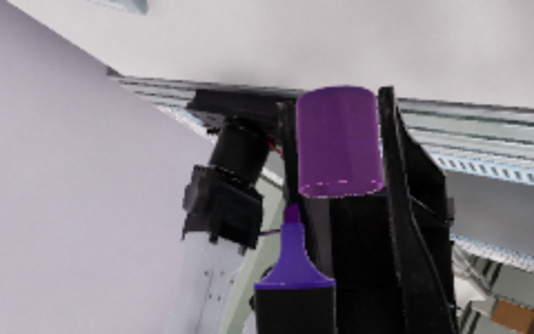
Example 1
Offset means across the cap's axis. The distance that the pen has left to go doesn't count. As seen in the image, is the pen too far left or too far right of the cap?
Too far left
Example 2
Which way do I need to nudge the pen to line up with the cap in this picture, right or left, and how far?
Right, 16.6 mm
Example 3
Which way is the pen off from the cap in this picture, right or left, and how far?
Left, 16.6 mm
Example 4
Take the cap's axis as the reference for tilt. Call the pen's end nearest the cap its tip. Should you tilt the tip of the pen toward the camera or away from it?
away
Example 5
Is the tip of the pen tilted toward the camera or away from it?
toward
